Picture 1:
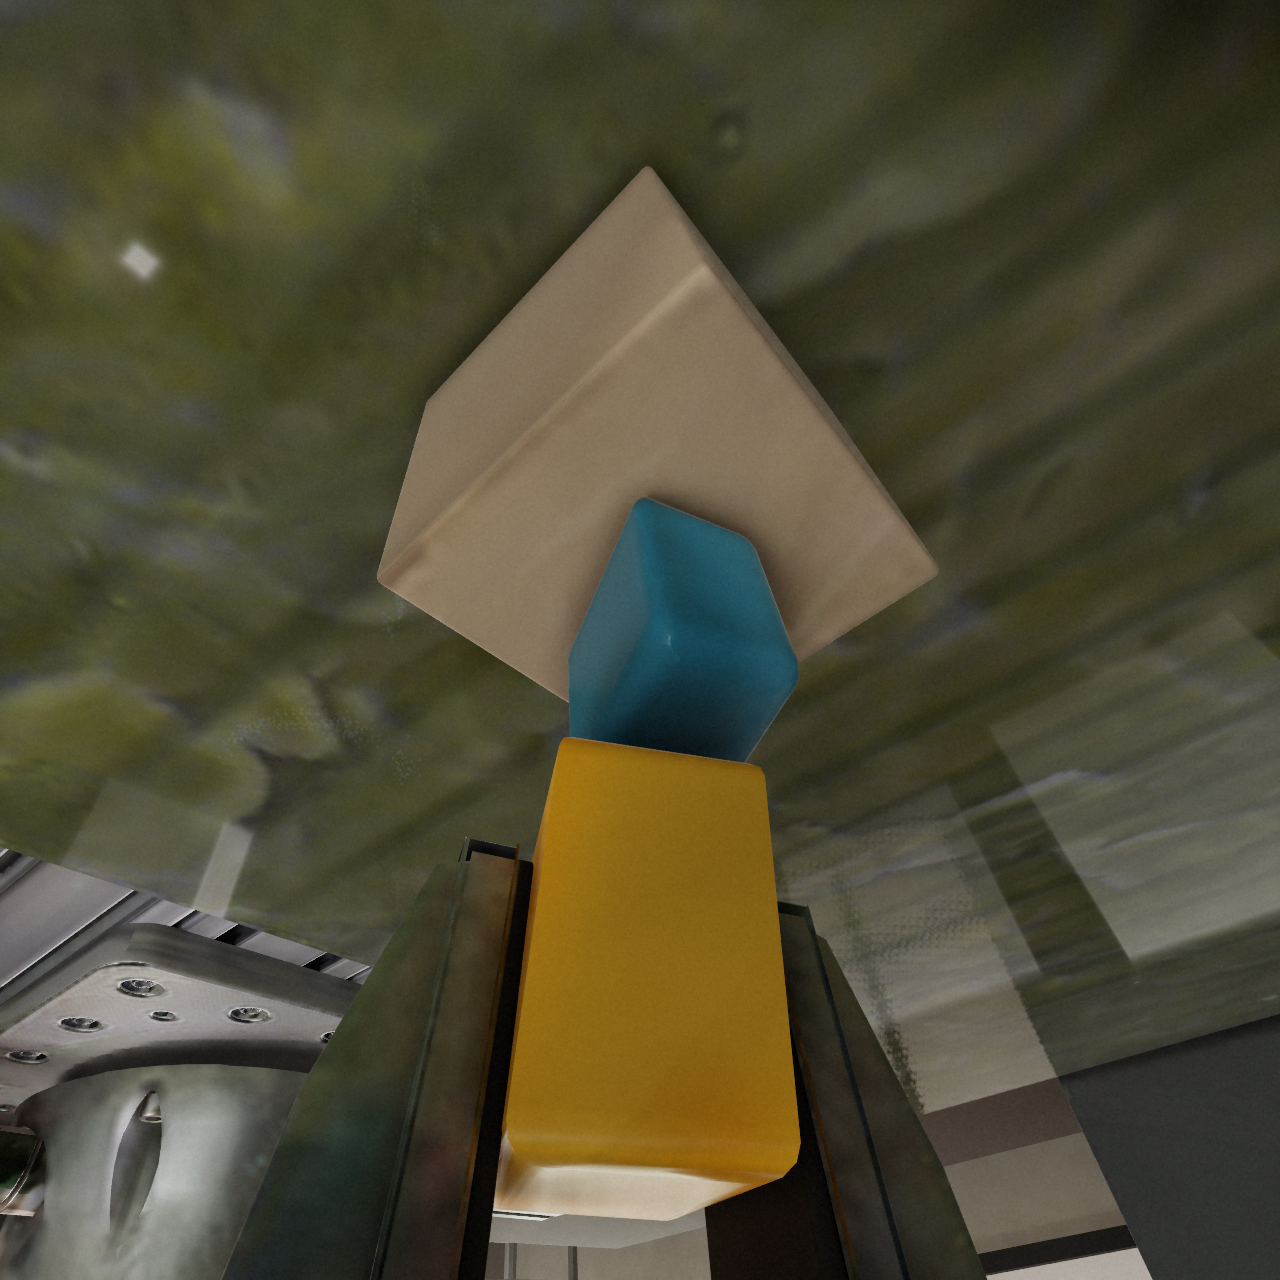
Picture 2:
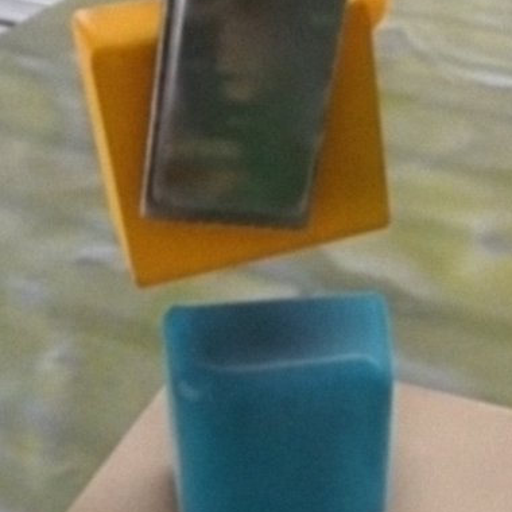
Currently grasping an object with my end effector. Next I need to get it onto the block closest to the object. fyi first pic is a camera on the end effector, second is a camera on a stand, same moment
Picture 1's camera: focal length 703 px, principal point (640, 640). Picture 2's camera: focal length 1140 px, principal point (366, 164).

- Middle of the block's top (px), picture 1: (690, 741)
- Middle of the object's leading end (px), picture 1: (627, 828)
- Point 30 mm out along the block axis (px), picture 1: (741, 1005)
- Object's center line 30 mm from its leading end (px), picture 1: (608, 1175)
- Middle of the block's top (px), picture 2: (281, 332)
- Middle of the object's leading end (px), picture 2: (250, 232)
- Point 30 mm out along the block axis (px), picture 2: (278, 129)
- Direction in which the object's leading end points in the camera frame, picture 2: [0.10, 0.91, 0.40]
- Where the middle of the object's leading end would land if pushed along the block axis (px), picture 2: (252, 300)
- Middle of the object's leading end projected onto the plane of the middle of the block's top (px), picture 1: (619, 748)

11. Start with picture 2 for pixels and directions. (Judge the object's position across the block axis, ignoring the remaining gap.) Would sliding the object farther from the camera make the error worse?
Yes

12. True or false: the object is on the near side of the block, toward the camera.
False

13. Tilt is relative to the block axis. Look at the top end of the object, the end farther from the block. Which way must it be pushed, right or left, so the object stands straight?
Right

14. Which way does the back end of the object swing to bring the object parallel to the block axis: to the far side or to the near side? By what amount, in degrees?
Near side, 5.7°

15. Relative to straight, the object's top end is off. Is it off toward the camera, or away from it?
away

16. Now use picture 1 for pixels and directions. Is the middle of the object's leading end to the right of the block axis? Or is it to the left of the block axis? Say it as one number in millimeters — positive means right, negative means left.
-8.4

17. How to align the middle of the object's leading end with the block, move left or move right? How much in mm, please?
Right, 8.4 mm
